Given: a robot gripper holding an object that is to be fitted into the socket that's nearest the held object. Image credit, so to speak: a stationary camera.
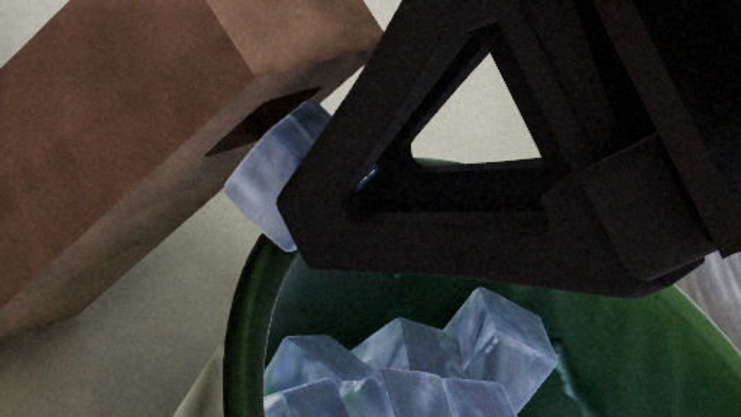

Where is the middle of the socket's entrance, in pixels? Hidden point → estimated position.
(263, 121)
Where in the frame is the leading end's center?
(263, 140)
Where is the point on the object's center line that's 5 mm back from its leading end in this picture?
(283, 160)
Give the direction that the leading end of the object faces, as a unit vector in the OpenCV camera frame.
[-0.71, -0.70, 0.03]
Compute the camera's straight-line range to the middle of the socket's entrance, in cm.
48.9 cm
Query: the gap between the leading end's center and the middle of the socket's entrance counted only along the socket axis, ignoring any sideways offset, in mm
3.6
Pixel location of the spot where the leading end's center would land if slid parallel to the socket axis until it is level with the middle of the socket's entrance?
(253, 124)
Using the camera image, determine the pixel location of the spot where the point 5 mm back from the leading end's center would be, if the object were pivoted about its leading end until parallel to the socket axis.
(278, 163)
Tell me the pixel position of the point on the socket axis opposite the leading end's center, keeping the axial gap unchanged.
(273, 138)
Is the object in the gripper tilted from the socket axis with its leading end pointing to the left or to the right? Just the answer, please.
Left
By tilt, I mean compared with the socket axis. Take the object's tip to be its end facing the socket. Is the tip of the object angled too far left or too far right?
Too far left
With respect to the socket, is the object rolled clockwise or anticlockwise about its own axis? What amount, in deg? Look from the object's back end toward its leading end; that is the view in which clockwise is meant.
1 deg anticlockwise
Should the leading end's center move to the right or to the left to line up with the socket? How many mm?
1.8 mm right
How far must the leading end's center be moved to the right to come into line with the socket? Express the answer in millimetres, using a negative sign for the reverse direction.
1.8
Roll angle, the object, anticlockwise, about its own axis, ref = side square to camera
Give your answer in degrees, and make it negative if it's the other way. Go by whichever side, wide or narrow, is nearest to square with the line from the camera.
35
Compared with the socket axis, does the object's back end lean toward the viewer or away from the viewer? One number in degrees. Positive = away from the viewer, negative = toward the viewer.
8
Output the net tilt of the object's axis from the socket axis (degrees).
15
